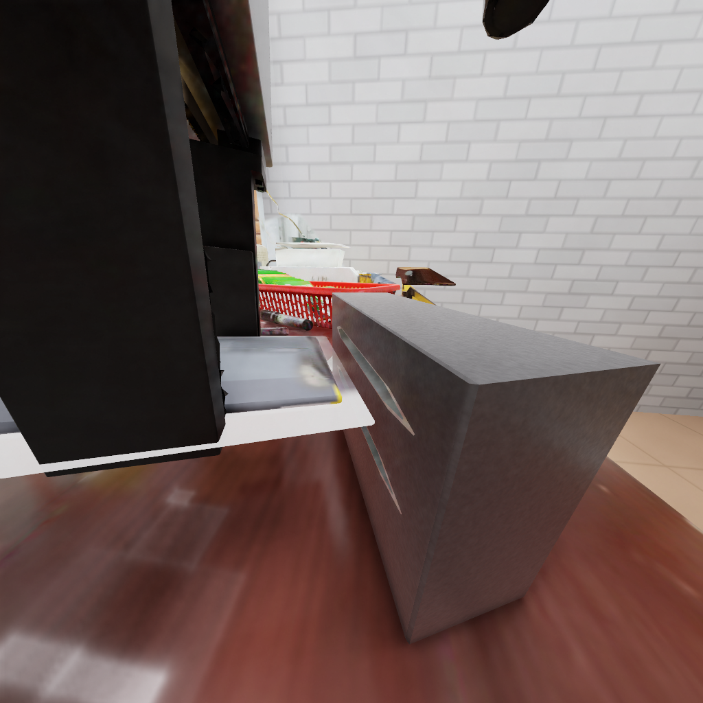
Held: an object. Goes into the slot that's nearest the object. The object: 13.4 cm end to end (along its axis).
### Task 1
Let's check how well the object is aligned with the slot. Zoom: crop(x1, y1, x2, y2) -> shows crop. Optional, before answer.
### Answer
crop(180, 240, 460, 520)
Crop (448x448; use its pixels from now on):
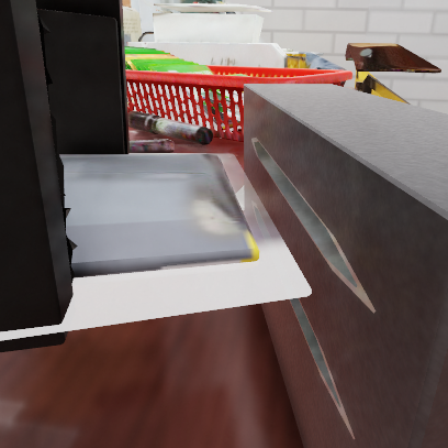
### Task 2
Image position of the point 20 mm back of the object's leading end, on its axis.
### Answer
(184, 200)
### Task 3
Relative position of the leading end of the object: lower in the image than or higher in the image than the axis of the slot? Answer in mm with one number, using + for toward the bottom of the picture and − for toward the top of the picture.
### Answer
2.6
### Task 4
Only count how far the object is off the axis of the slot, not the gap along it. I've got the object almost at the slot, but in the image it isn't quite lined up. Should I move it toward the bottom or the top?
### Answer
top
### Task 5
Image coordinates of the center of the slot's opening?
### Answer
(283, 184)
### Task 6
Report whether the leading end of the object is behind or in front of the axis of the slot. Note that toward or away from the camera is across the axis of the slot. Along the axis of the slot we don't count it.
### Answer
Behind
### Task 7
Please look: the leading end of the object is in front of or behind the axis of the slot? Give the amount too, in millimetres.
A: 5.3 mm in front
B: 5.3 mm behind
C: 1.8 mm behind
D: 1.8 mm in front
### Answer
B
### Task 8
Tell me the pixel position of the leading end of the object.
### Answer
(260, 195)
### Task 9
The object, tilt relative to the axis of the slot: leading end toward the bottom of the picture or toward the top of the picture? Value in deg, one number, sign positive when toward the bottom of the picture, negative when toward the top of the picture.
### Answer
1
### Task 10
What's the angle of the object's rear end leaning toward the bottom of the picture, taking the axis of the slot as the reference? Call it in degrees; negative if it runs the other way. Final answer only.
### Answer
-1
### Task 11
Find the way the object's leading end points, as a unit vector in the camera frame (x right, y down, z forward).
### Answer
[0.96, -0.04, 0.29]
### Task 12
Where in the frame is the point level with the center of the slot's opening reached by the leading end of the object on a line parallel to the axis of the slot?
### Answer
(279, 194)
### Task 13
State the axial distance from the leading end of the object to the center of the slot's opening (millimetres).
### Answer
5.4
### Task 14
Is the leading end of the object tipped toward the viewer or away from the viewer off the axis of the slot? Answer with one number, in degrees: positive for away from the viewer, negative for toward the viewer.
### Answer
3
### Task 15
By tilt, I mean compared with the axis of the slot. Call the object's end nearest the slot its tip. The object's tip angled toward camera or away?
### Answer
away
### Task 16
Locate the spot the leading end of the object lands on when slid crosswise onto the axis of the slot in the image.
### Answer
(263, 185)
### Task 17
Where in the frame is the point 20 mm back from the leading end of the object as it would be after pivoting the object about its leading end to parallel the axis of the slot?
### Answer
(184, 201)
